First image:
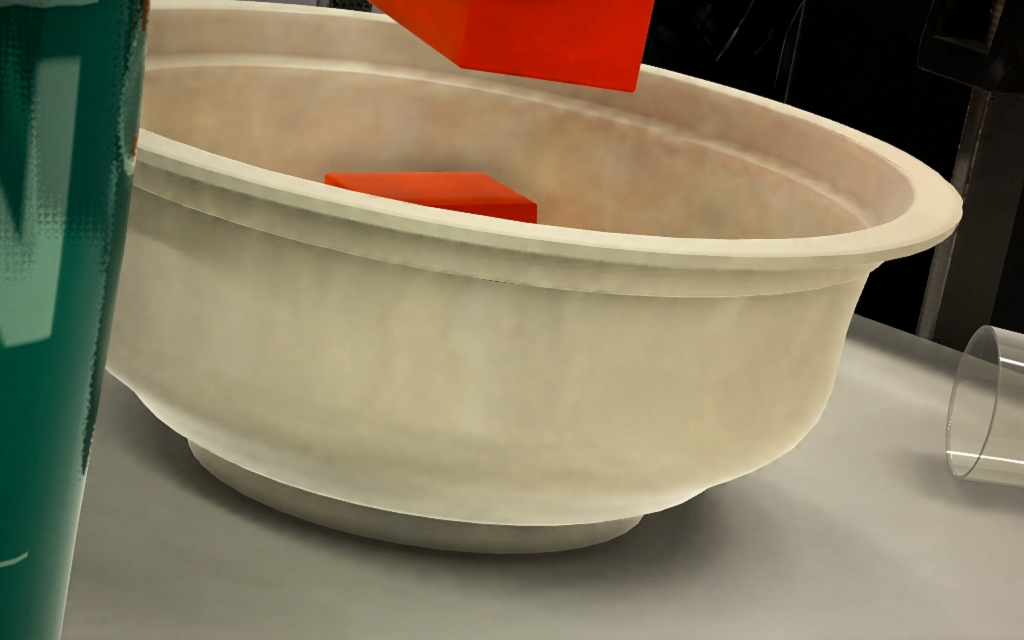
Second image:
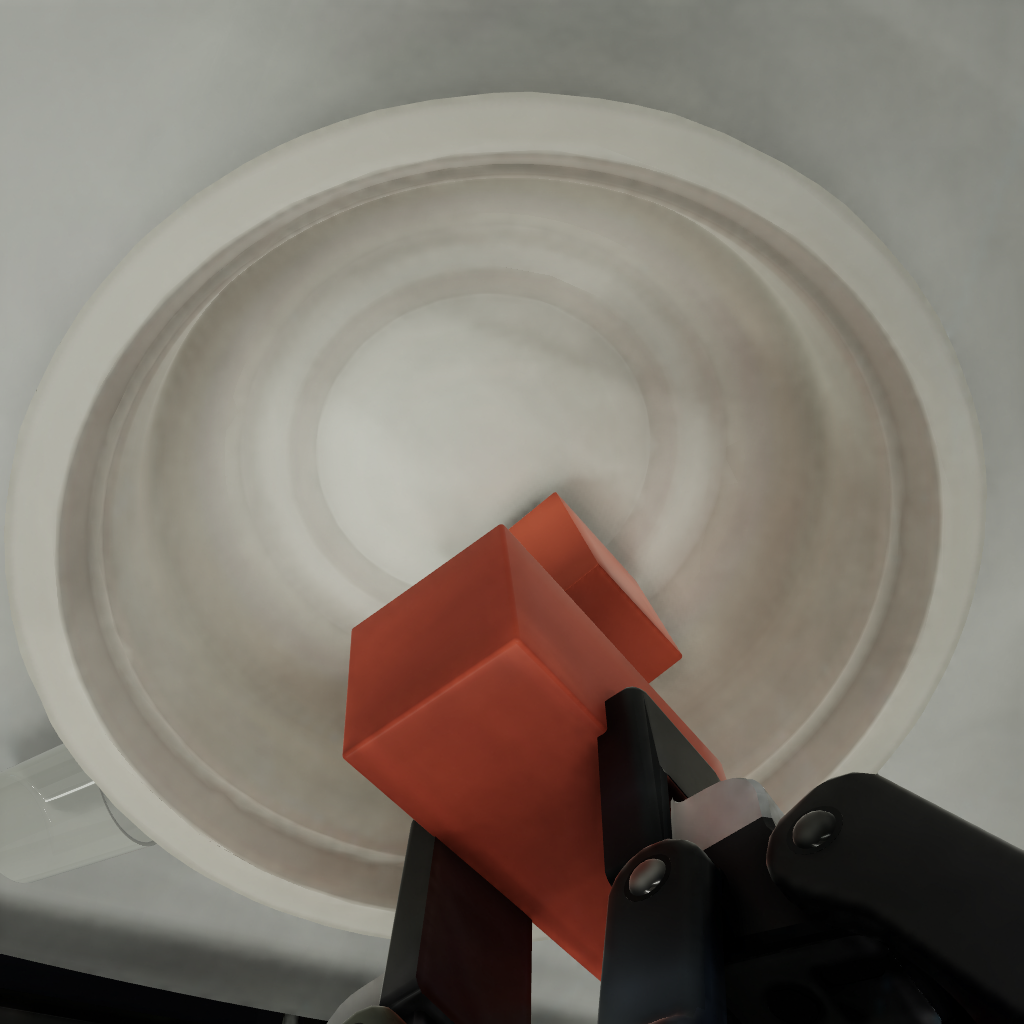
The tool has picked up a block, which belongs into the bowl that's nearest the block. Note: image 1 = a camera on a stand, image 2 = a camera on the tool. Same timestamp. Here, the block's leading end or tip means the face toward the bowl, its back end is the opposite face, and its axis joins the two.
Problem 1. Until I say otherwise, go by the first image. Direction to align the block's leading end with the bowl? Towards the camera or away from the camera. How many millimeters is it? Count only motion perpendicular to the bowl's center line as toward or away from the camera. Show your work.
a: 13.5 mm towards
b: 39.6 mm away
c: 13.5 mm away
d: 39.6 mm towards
The first image: leading end at (488, 42), bowl at (476, 111)
The second image: leading end at (544, 697), bowl at (513, 600)
Let g be the gap along the axis, d the offset away from the first image's camera, and s the offset to the right in the first image
s ≈ 0.1 mm
In the first image it looks 11.3 mm out along the axis: 0.98 g + 0.19 d = 11.3
In the second image it looks 16.0 mm out along the axis: 0.54 g + 0.83 d + 0.13 s = 16.0
Solving: g = 8.9 mm, d = 13.5 mm
Final answer: a

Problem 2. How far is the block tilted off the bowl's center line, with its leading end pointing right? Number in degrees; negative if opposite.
-2

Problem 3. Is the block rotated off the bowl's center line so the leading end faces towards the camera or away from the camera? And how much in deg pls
Towards, 1 degree
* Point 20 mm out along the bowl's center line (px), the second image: (527, 673)
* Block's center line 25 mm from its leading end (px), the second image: (561, 809)
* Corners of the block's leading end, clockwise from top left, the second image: (348, 627), (502, 520), (720, 761), (579, 845)
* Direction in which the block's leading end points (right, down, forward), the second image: [-0.07, -0.49, 0.87]
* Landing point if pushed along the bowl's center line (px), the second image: (537, 665)
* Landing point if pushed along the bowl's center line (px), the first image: (479, 95)

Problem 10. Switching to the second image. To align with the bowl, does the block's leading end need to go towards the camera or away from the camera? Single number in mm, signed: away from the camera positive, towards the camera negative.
-13.3

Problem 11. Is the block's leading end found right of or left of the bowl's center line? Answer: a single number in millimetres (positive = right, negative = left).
1.9

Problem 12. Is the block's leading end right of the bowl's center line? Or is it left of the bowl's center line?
Right
